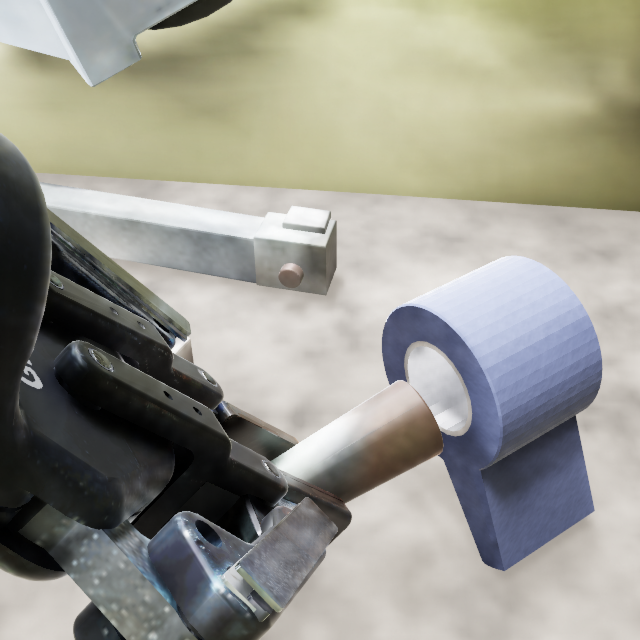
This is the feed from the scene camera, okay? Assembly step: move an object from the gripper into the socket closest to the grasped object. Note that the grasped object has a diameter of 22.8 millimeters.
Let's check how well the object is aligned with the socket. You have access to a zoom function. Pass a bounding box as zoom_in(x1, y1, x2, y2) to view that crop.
zoom_in(220, 280, 470, 530)
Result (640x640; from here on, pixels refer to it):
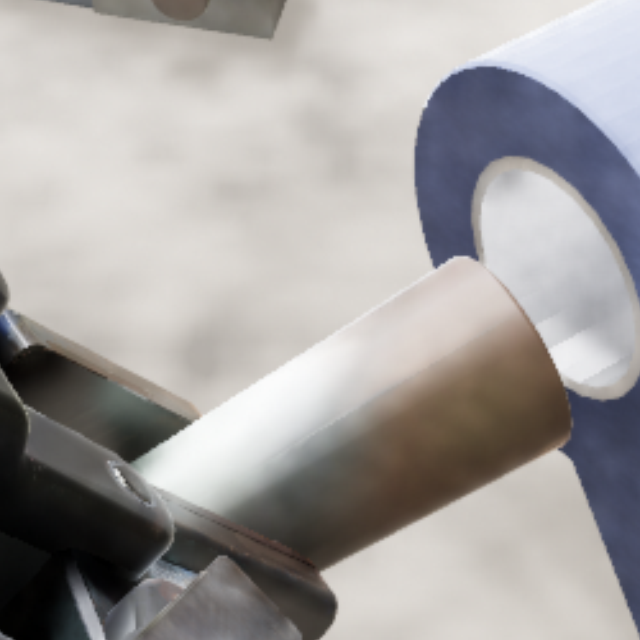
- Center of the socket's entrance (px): [555, 278]
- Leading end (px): [512, 348]
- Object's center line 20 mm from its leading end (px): [354, 441]
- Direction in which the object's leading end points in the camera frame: [0.85, -0.46, 0.25]
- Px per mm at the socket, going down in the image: 9.3
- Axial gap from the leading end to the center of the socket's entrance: 8.4 mm
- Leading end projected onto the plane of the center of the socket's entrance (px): [572, 315]
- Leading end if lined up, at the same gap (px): [494, 311]
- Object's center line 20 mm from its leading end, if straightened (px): [362, 430]

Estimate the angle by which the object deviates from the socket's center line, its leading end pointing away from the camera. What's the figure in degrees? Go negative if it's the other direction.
-12

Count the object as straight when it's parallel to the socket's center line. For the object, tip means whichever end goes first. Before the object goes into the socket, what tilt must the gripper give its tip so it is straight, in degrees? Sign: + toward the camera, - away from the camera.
-12°

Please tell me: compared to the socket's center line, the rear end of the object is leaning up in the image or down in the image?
Down

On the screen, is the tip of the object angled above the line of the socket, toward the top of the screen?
Yes
